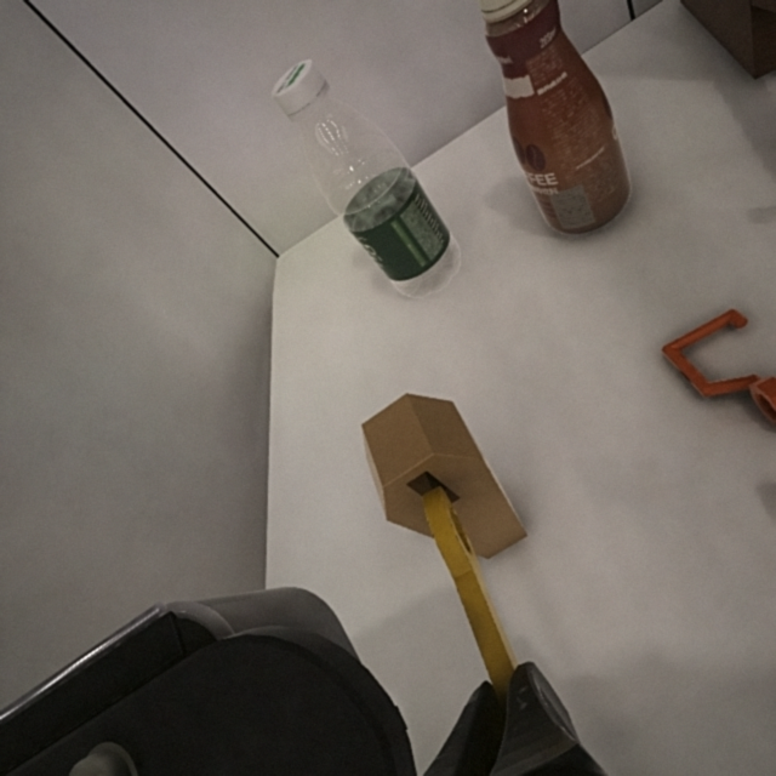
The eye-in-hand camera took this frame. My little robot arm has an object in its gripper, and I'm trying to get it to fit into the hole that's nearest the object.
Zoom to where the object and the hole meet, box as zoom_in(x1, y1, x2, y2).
zoom_in(280, 390, 610, 720)
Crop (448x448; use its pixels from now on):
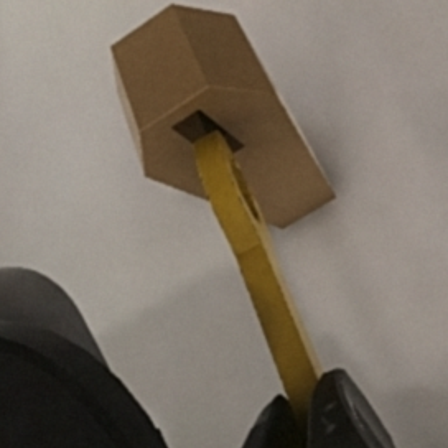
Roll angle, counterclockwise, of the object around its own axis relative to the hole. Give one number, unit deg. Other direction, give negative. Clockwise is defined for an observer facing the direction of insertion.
-9
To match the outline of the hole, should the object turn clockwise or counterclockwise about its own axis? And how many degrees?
counterclockwise, 9°
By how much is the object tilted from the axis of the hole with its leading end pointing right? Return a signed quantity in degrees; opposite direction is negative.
1
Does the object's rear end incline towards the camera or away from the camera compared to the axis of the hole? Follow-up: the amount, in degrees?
towards, 3°
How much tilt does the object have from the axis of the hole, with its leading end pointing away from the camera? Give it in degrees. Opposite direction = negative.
3
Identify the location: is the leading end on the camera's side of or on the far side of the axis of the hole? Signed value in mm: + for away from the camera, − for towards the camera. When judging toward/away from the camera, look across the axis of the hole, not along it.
0.2
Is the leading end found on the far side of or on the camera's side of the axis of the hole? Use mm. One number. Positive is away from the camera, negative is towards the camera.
0.2
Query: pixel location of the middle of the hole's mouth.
(209, 137)
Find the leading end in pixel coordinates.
(209, 139)
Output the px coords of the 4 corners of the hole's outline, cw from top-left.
(170, 127), (199, 108), (245, 146), (218, 162)
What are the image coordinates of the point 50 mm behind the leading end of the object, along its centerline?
(269, 291)
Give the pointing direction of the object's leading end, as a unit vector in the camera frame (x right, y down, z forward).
[-0.24, -0.64, 0.73]
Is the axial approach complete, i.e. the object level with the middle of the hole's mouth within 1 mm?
yes
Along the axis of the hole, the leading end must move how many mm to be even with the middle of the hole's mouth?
0.8 mm
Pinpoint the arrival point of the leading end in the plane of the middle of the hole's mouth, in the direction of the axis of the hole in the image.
(209, 137)
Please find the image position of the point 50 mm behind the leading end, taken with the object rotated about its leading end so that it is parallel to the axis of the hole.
(274, 293)
